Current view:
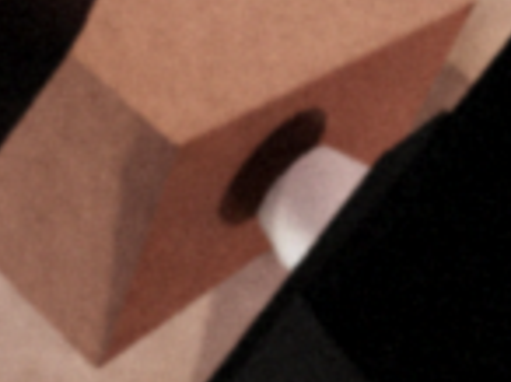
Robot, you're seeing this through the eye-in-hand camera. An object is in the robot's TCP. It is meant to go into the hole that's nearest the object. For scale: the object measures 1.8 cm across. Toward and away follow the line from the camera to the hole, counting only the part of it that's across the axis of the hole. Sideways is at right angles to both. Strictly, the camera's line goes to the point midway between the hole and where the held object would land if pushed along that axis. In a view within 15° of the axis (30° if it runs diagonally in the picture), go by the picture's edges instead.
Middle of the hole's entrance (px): (274, 167)
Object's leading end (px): (295, 184)
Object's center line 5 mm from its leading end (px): (319, 207)
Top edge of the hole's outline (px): (324, 110)
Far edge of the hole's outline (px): (292, 182)
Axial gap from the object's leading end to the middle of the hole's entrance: 4.0 mm
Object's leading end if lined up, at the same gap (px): (295, 184)
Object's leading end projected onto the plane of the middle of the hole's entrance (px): (274, 167)
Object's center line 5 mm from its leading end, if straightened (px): (320, 206)
